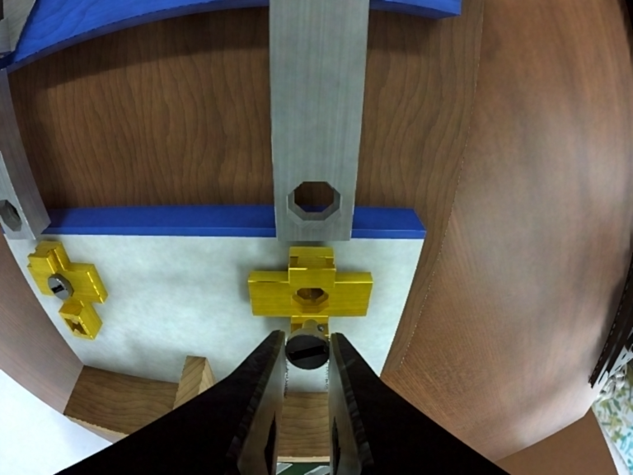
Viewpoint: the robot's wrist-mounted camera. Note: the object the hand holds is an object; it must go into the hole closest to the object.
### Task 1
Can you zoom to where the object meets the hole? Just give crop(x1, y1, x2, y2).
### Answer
crop(210, 240, 360, 390)
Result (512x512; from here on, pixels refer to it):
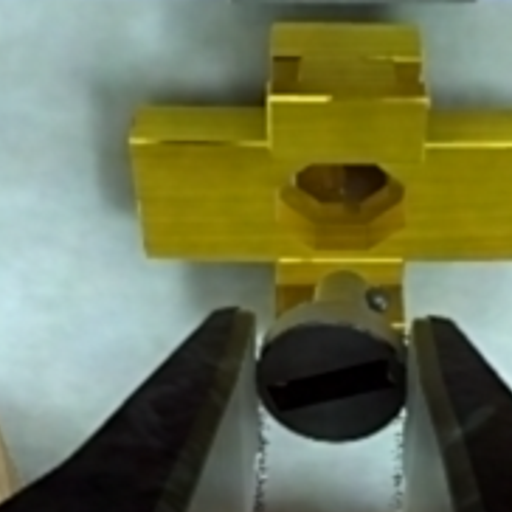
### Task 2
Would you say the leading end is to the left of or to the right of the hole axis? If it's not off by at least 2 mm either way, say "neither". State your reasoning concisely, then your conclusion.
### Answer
Leading end at [344, 287], hole at [342, 207]
Gap along the axis ≈ 12.2 mm
Pushed straight in, it lands at [342, 207]
Its miss has a component of 0.7 px to the right
Scale that way ≈ 8.61 px/mm
Offset = 0.7 / 8.61 = 0.1 mm
Answer: neither
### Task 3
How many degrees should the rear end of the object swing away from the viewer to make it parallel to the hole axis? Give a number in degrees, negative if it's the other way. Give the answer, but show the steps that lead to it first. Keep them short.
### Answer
Leading end at [344, 287]
10 mm back along its center line: [337, 337]
If it were straight, that would be at [346, 361]
The difference has a component of 19.3 px toward the viewer
At about 5.81 px/mm, that's 19.3 / 5.81 = 3.3 mm
Its rear end leans asin(3.3 / 10) = 19° that way, so its leading end points away from the viewer
Answer: 19
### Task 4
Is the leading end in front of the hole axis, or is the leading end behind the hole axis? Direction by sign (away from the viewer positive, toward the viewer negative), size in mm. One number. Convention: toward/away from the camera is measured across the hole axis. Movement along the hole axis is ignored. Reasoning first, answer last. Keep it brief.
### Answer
Leading end at [344, 287], hole at [342, 207]
Gap along the axis ≈ 12.2 mm
Pushed straight in, it lands at [342, 207]
Its miss has a component of 0.7 px toward the viewer
Scale that way ≈ 5.96 px/mm
Offset = 0.7 / 5.96 = 0.1 mm
Answer: -0.1
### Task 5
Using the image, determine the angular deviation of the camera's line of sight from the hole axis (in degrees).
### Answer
46°
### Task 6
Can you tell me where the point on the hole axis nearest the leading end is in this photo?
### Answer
[344, 287]
